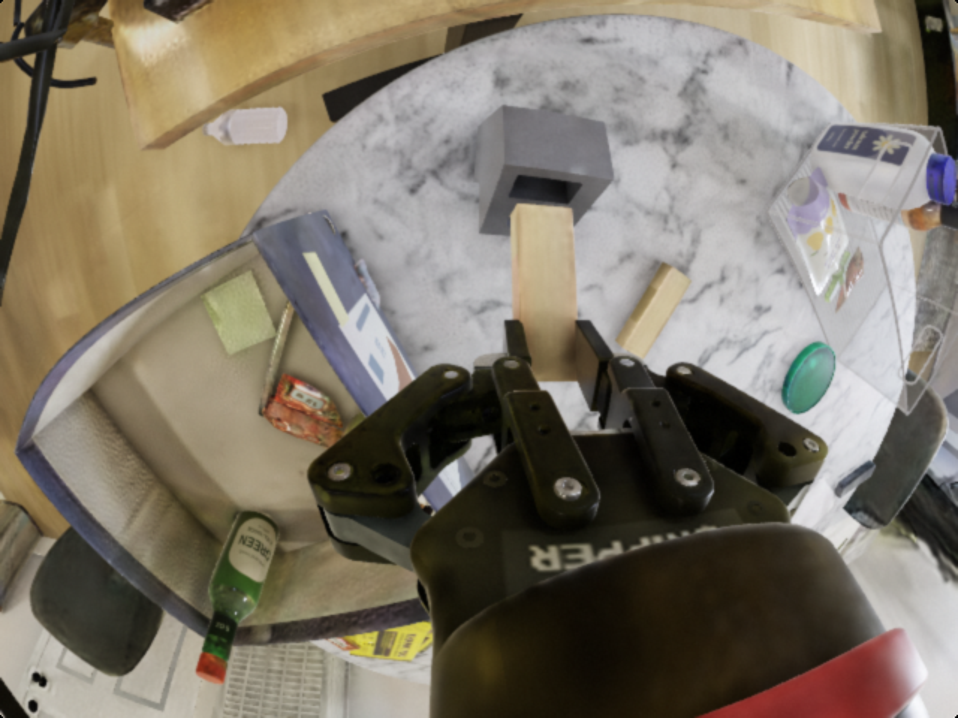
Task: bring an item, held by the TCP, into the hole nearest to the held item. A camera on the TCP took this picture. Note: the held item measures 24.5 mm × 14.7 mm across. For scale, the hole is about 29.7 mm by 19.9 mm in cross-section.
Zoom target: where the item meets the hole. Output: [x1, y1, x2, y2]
[400, 40, 740, 380]
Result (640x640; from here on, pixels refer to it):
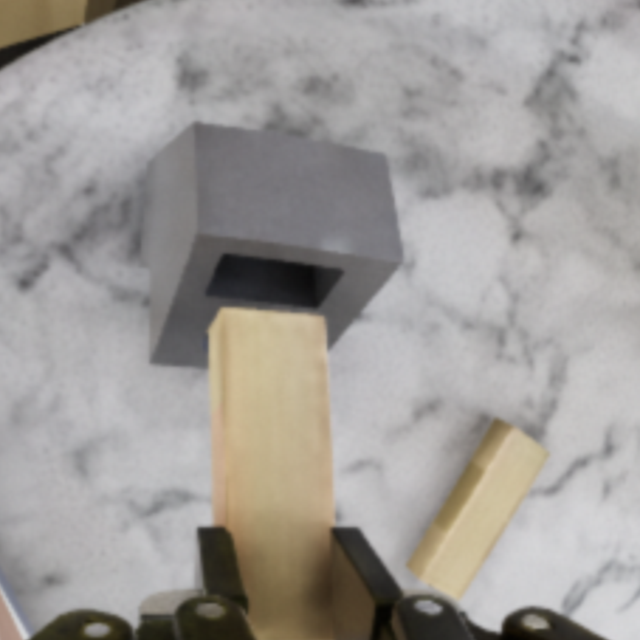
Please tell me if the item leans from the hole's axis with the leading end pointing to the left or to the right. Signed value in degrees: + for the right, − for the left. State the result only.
0
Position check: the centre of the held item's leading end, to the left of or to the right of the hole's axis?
left
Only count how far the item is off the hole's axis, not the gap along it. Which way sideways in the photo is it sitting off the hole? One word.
left
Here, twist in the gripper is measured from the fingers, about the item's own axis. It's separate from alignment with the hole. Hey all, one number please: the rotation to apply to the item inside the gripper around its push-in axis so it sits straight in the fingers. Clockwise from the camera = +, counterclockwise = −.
-7°
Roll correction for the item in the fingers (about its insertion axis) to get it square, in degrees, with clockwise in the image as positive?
-7°
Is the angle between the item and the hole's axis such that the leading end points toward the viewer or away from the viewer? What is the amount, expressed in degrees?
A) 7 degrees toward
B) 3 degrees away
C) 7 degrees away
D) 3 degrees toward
A
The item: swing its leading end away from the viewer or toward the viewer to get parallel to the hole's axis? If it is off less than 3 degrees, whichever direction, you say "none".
away
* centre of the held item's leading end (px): [265, 321]
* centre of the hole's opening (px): [273, 282]
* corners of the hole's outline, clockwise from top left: [222, 253], [346, 269], [317, 309], [203, 296]
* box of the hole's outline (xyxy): [203, 253, 346, 309]
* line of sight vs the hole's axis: 59 degrees
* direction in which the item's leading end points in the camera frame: [-0.01, -1.00, 0.02]
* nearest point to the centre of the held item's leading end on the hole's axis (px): [276, 322]
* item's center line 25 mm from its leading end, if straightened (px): [270, 420]
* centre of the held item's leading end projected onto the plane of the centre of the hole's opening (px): [262, 282]
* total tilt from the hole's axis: 7 degrees
